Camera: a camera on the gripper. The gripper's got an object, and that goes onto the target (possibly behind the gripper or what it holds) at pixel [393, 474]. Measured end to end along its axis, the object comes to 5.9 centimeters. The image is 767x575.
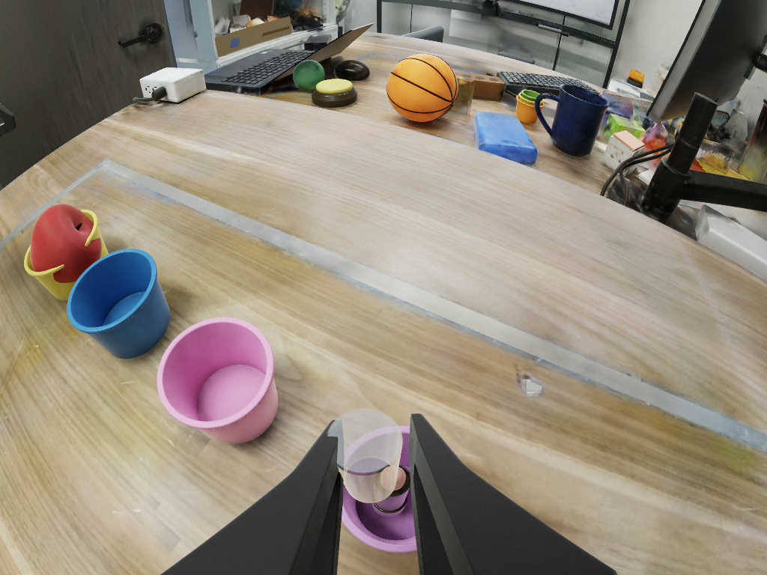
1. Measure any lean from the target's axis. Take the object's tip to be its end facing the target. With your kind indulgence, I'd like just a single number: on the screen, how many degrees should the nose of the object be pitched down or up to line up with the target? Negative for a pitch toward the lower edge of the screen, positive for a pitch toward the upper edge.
-2°
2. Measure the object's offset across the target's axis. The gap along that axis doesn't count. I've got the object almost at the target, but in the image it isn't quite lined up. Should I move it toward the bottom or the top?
top
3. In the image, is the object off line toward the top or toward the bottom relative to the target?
Toward the bottom
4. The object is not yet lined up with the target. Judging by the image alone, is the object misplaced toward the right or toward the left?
Toward the left
